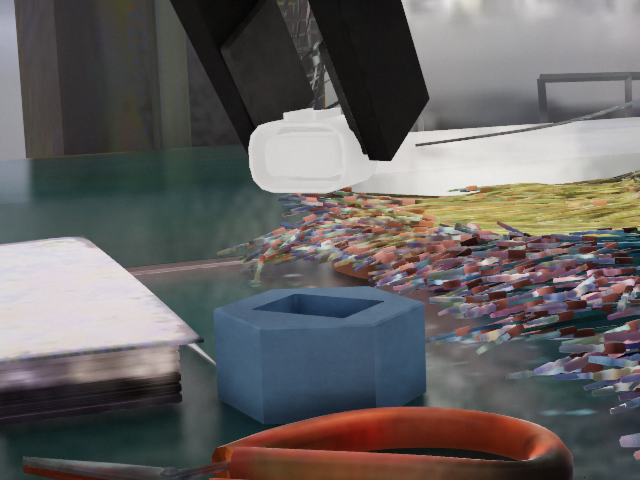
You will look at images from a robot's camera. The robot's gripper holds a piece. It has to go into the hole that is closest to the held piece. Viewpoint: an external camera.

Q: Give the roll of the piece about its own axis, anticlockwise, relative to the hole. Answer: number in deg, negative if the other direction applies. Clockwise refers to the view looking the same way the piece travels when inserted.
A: 6.9
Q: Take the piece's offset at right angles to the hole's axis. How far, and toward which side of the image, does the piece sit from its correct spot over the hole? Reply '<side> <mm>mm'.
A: right 0.6mm
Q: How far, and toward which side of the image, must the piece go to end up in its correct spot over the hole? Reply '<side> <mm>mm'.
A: left 0.6mm
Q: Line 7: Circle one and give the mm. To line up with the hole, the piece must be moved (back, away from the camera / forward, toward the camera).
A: Forward, toward the camera, 2.4 mm
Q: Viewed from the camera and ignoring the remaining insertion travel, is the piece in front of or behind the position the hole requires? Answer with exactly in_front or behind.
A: behind
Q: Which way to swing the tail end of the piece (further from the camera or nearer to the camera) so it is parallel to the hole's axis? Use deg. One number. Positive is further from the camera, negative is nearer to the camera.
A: 0.9
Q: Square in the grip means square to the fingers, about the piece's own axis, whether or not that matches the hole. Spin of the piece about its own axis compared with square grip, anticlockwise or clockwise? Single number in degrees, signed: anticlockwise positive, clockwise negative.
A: 8.3
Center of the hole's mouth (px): x=318, y=305
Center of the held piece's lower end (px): x=316, y=187
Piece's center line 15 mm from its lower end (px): x=313, y=133
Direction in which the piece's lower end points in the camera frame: [0.05, 0.98, 0.17]
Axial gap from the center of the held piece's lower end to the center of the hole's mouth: 3.30 cm
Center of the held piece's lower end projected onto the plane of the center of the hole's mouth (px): x=320, y=303
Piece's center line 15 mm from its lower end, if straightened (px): x=314, y=133
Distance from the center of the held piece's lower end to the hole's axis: 0.25 cm
